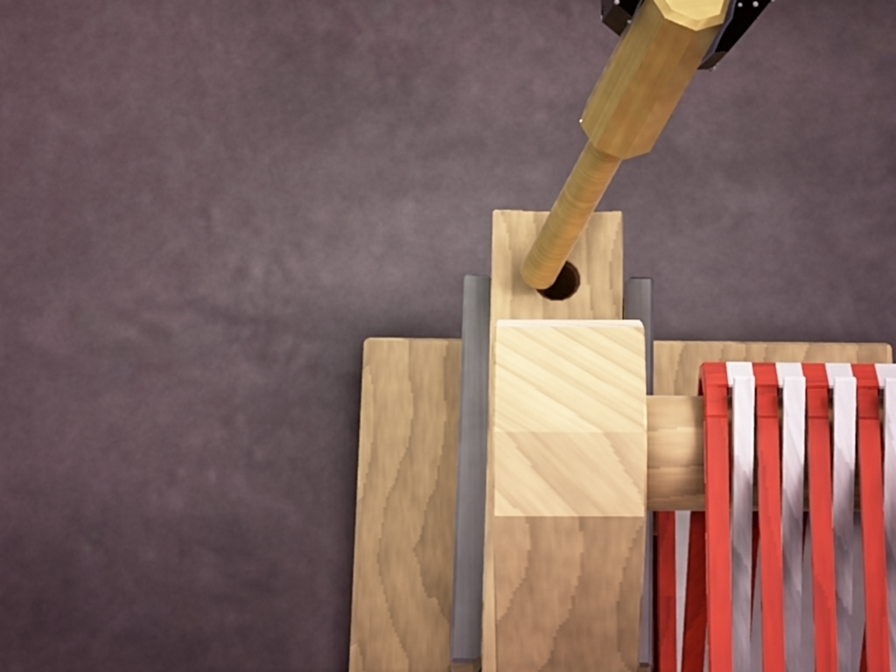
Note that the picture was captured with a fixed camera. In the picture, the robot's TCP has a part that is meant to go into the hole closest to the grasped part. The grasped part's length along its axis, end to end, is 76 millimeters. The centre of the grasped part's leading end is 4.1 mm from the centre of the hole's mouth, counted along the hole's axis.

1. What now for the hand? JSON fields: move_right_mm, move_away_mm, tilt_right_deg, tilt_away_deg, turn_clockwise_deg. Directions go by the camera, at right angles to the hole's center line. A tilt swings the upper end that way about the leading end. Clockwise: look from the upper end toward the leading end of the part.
{"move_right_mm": 3.6, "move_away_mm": 1.7, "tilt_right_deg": -18, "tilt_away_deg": -8, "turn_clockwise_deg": 0}
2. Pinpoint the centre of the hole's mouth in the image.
[556, 279]
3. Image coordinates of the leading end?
[535, 278]
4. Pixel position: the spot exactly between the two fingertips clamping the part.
[661, 52]
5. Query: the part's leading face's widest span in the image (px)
36 px
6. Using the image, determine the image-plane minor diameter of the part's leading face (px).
29 px
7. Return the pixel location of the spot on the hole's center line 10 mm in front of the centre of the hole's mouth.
[556, 252]
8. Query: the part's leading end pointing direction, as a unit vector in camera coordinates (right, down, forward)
[-0.27, 0.52, 0.81]
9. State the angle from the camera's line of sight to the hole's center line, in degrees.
26°
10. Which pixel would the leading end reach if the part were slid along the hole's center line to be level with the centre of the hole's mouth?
[535, 289]
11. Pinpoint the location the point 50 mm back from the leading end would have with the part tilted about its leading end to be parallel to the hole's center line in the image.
[532, 130]
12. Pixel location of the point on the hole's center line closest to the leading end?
[556, 268]
